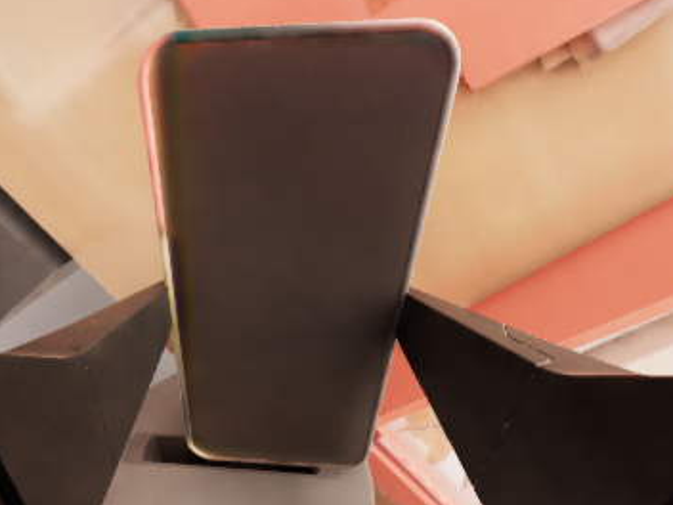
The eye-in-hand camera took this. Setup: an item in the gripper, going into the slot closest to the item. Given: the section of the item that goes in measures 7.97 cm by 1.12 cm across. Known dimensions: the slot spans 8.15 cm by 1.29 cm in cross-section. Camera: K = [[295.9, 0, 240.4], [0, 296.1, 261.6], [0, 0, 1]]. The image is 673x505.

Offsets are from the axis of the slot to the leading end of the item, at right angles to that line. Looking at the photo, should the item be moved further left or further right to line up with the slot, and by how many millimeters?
Further left, 21.1 mm
